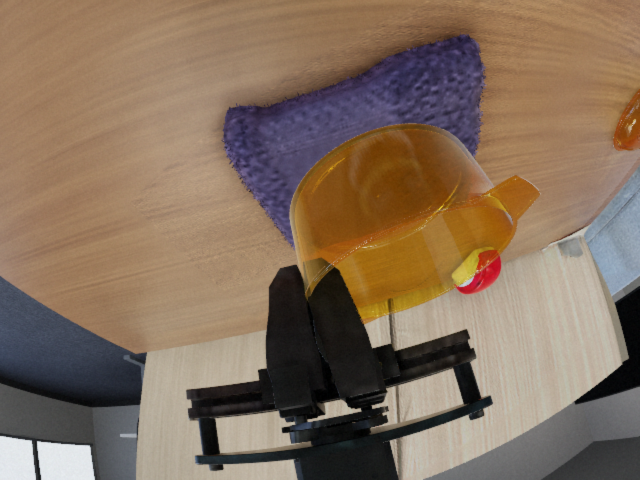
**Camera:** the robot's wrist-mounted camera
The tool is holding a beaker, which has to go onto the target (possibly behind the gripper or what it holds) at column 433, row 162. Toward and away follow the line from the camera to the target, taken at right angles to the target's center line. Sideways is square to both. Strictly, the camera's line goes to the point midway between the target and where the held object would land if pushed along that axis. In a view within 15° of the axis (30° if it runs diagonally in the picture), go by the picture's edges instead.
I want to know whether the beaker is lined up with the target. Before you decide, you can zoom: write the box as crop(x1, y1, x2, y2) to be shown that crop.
crop(230, 0, 560, 330)
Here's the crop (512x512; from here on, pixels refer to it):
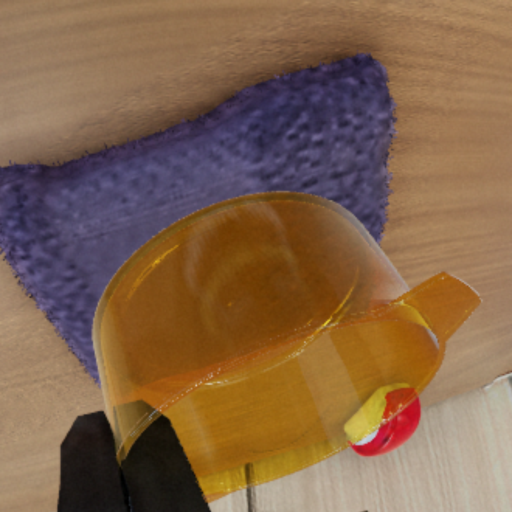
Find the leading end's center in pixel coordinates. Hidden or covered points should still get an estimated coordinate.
[236, 304]
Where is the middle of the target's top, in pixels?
[315, 251]
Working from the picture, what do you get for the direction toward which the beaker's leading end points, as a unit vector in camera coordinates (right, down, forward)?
[-0.24, -0.83, 0.51]
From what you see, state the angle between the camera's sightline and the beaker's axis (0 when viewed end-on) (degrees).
56°
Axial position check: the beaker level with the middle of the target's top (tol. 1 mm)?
No
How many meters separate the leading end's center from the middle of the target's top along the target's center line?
0.0073 m
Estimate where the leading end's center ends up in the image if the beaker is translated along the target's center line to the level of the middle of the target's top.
[227, 285]
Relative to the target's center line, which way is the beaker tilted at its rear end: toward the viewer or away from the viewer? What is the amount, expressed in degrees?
Away, 1°
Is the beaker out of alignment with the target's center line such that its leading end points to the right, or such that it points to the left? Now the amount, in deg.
Right, 1°
